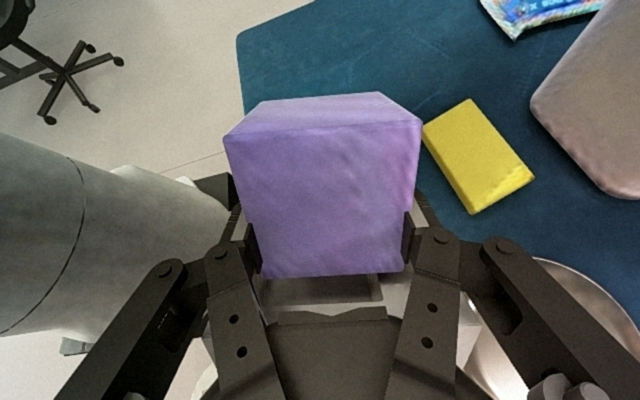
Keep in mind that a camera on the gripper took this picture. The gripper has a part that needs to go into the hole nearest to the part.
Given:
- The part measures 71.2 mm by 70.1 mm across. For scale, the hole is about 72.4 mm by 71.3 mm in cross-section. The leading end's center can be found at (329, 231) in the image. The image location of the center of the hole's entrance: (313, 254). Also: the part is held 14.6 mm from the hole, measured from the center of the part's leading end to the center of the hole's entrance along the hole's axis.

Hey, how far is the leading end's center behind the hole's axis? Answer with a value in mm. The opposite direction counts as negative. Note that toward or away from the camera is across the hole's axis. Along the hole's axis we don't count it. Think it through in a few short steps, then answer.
Leading end at (329, 231), hole at (313, 254)
Gap along the axis ≈ 14.6 mm
Pushed straight in, it lands at (330, 249)
Its miss has a component of 3.7 px away from the viewer
Scale that way ≈ 1.07 px/mm
Offset = 3.7 / 1.07 = 3.5 mm
Answer: 3.5

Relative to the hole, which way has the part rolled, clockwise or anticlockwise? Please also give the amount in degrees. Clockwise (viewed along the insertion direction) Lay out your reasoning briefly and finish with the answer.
Across its leading end, its midline runs from (272, 235) to (386, 228)
Matched to the hole, that would run from (272, 235) to (386, 227)
So it's rolled about 1° clockwise
Answer: clockwise, 1°

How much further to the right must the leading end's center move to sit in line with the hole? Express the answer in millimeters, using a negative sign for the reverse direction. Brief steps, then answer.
Leading end at (329, 231), hole at (313, 254)
Gap along the axis ≈ 14.6 mm
Pushed straight in, it lands at (330, 249)
Its miss has a component of 16.5 px to the right
Scale that way ≈ 1.57 px/mm
Offset = 16.5 / 1.57 = 10.5 mm
Answer: -10.5

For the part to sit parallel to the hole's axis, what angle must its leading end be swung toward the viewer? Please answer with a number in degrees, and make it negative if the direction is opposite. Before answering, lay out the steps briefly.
If it were straight, the part would be seen about 53° from end-on
It's seen about 51° from end-on
Its rear end leans 53 - 51 = 2° toward the viewer, so its leading end points away from the viewer
Answer: 2

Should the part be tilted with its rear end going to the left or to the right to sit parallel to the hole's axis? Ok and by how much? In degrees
right, 2°

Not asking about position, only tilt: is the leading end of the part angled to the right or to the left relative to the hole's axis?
right
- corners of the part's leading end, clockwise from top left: (280, 204), (375, 198), (404, 273), (261, 281)
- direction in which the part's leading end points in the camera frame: [0.08, 0.85, 0.52]
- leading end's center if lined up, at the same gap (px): (312, 236)
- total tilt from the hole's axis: 2°
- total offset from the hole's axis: 11.1 mm
